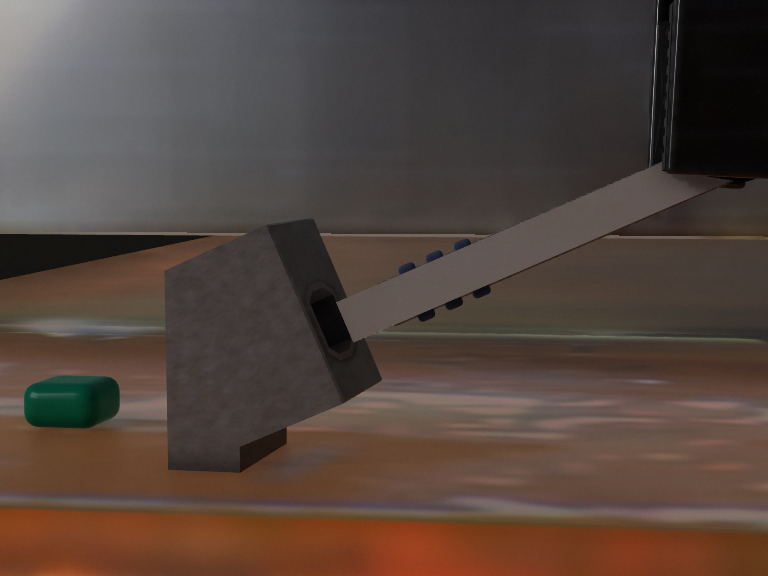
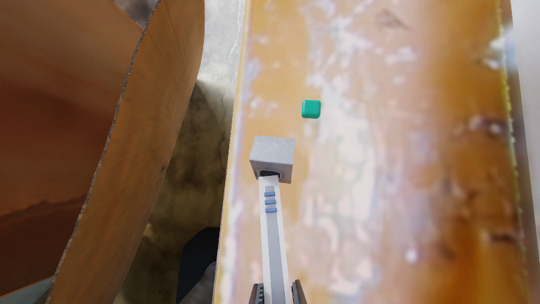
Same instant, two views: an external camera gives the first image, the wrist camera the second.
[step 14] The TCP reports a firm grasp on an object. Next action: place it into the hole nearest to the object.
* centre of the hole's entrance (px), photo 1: (331, 320)
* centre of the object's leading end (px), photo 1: (346, 322)
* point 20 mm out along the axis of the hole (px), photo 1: (407, 287)
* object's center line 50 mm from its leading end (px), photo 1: (542, 238)
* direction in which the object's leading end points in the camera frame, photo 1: [-0.92, 0.39, 0.00]
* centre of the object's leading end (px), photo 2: (268, 178)
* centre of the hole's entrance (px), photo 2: (269, 174)
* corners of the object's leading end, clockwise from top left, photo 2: (258, 177), (277, 175), (278, 179), (259, 181)
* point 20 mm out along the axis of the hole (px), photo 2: (265, 194)
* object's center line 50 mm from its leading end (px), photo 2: (273, 234)
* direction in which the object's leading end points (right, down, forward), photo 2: [-0.08, -0.84, 0.54]
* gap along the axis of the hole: 3.3 mm
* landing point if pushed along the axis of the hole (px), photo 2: (269, 175)
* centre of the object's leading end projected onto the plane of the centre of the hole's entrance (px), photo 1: (333, 327)
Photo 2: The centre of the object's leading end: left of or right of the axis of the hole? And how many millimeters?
left, 0.2 mm
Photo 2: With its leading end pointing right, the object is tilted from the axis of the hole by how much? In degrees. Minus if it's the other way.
-13.6
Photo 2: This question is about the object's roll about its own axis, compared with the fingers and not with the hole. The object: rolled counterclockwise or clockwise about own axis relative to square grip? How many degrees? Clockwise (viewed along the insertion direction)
clockwise, 0.6 degrees
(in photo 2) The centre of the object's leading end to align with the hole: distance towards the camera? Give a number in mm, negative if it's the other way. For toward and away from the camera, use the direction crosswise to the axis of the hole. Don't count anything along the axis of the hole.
1.9
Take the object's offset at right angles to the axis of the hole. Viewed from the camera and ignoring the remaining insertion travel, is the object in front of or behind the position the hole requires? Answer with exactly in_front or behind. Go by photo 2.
behind
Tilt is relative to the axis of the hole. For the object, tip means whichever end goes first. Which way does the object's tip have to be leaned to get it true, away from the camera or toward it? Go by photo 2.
Toward
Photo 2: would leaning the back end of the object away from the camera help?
yes
